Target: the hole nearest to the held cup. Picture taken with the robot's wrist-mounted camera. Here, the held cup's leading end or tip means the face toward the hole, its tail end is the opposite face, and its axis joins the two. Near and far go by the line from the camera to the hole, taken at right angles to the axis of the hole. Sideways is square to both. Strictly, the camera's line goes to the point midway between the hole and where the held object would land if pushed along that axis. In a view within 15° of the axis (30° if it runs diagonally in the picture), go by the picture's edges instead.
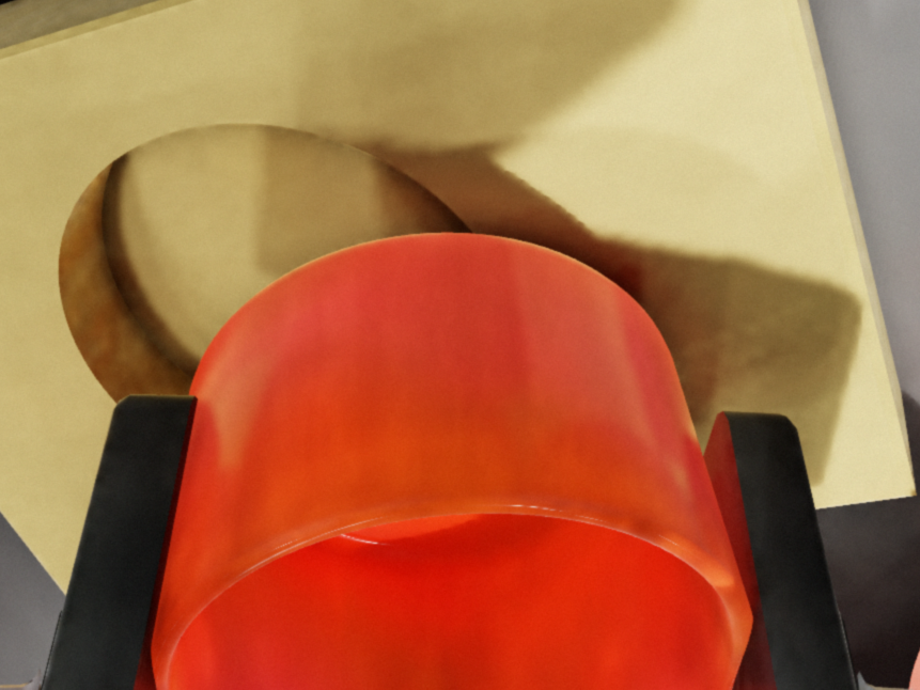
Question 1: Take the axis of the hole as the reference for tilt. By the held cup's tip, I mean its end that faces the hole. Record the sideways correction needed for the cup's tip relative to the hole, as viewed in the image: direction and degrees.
Right, 15.6°
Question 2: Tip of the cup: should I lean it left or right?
Right.
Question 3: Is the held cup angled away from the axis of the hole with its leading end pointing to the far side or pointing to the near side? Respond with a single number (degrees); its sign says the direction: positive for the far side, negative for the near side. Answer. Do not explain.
-0.9
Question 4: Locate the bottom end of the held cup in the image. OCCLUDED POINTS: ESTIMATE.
[435, 402]
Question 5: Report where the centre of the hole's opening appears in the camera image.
[287, 332]
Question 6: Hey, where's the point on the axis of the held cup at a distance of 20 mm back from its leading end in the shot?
[447, 557]
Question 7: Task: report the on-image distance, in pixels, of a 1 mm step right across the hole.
9.1
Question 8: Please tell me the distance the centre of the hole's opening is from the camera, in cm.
14.3 cm
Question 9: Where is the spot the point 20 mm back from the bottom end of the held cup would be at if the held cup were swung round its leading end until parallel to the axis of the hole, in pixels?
[393, 542]
